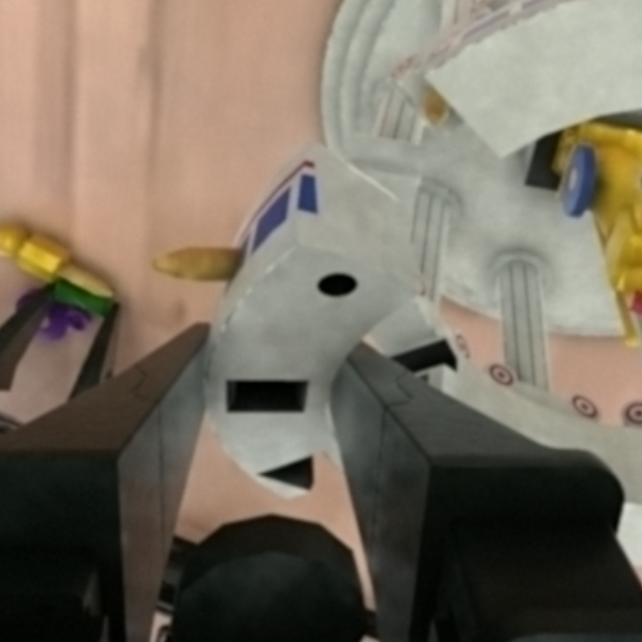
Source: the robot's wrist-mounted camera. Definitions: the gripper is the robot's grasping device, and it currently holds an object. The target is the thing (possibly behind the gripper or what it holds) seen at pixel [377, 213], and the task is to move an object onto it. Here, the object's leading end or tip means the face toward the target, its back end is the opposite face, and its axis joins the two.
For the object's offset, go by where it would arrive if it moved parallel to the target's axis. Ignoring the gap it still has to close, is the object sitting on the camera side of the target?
No

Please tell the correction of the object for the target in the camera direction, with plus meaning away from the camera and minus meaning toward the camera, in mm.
-3.3 mm

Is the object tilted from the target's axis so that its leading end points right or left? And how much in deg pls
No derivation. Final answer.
Left, 18 degrees

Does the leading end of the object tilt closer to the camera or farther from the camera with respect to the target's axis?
Closer

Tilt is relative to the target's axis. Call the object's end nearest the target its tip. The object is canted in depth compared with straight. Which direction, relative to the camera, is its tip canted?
Toward the camera
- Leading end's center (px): (299, 297)
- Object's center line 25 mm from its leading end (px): (302, 388)
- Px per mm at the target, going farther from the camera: 2.7
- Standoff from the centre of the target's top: 43.7 mm
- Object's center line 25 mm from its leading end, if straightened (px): (272, 368)
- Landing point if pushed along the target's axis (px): (332, 208)
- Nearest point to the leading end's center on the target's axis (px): (353, 306)
